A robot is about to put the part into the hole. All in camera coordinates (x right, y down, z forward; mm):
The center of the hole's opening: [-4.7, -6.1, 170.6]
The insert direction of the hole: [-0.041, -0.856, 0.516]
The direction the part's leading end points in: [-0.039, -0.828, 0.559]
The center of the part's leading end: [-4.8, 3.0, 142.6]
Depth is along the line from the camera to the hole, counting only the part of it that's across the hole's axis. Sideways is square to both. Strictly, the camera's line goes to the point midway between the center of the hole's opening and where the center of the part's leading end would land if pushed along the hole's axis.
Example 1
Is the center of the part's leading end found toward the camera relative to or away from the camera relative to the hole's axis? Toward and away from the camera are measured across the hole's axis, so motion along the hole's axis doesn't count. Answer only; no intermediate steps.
toward
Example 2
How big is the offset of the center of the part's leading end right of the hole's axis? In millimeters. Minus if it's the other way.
-1.2
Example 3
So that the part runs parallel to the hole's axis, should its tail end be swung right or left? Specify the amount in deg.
0°
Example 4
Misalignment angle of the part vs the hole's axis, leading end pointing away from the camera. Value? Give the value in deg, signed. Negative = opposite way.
3
